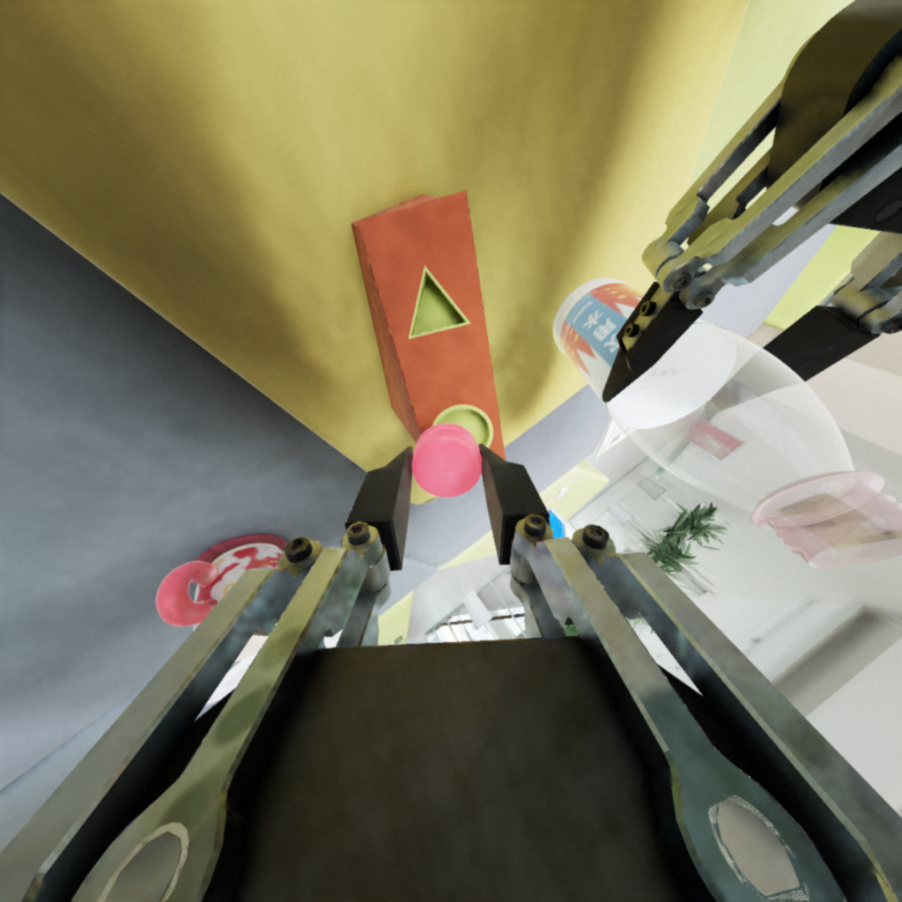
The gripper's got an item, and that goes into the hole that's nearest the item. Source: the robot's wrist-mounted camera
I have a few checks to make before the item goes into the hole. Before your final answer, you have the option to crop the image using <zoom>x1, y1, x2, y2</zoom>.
<zoom>350, 340, 520, 510</zoom>
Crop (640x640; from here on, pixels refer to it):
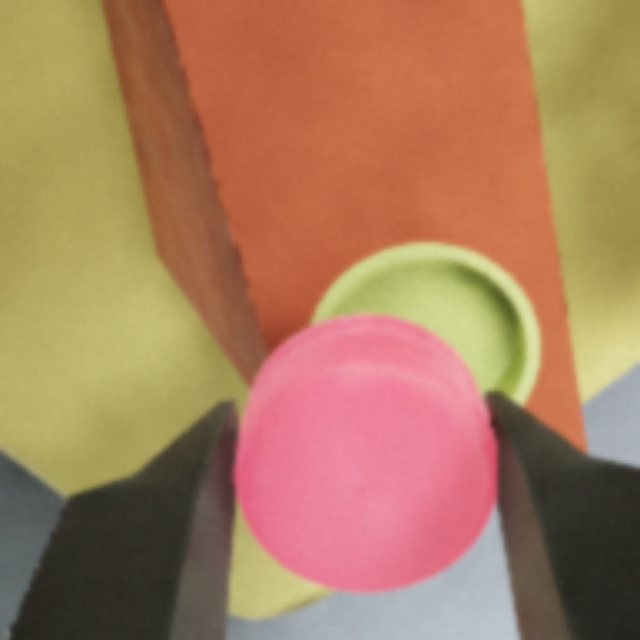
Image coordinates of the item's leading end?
[365, 423]
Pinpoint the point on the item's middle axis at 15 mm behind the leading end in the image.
[367, 479]
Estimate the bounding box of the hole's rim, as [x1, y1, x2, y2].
[320, 257, 526, 447]
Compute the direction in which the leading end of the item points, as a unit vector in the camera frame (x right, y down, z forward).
[-0.04, -0.44, 0.90]
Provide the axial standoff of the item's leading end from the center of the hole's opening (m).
0.0369 m
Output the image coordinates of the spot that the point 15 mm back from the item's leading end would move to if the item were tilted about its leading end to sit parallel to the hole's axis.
[366, 480]
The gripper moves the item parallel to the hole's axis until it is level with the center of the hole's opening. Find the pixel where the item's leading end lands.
[363, 323]
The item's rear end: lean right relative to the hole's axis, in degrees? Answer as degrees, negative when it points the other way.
1
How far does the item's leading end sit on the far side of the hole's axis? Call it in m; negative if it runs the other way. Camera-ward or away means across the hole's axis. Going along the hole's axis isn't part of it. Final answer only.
-0.0070
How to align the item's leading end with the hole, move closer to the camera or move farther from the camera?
Farther
